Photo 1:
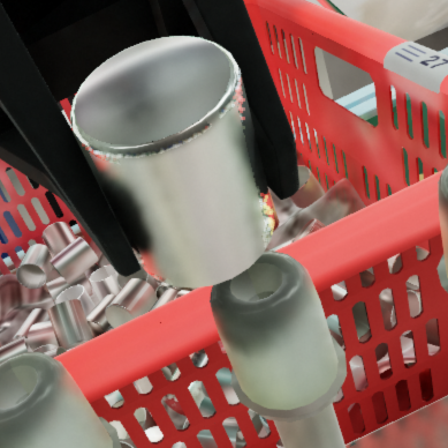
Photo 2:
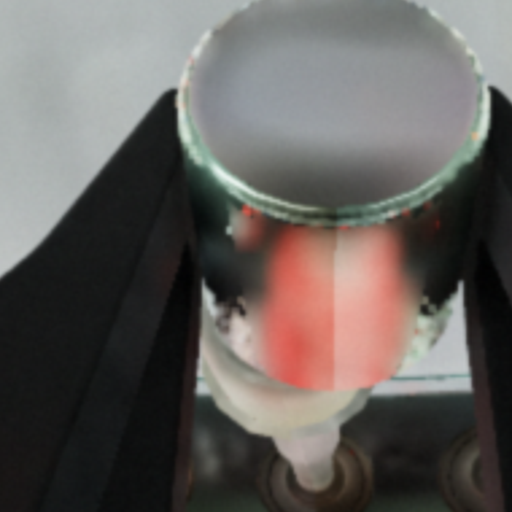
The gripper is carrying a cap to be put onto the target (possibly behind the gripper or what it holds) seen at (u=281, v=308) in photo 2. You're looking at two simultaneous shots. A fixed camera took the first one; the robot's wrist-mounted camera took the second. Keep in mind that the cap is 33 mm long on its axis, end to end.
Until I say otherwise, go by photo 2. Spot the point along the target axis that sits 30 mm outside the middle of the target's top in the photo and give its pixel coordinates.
(268, 234)
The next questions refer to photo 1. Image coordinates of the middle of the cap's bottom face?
(202, 227)
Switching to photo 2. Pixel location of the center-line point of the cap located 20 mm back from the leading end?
(332, 172)
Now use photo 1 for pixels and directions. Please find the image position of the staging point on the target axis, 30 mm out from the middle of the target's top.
(206, 147)
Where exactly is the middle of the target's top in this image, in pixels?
(255, 278)
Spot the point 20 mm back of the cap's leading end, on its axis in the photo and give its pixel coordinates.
(172, 148)
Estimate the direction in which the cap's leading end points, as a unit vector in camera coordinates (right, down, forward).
[0.30, 0.63, 0.72]
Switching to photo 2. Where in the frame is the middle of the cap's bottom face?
(331, 279)
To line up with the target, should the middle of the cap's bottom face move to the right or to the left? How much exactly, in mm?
5.7 mm left
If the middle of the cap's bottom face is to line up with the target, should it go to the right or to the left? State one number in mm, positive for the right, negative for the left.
-5.7
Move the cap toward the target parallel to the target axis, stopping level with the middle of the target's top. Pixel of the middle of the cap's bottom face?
(331, 313)
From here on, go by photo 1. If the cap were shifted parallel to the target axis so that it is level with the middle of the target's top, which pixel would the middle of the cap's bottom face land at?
(227, 290)
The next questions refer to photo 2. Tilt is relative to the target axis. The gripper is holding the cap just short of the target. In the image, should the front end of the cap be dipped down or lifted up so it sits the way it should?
up
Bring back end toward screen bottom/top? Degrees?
Toward screen bottom, 14°
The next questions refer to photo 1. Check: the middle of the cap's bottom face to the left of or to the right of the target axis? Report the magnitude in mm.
5.7 mm left
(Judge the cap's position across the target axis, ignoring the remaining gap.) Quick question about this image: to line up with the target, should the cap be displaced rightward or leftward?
It should be displaced rightward.
